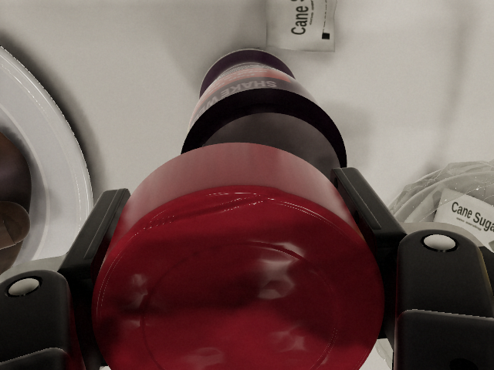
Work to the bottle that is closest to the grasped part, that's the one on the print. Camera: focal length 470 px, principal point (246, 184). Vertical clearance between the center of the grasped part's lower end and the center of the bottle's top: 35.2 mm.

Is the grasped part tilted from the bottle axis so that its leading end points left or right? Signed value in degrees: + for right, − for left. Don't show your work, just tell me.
-1
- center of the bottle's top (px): (266, 186)
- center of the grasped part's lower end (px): (235, 254)
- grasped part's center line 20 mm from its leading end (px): (240, 318)
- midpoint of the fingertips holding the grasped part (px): (233, 209)
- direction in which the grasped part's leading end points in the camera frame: [-0.06, -0.40, 0.91]
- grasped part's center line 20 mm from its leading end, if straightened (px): (238, 317)
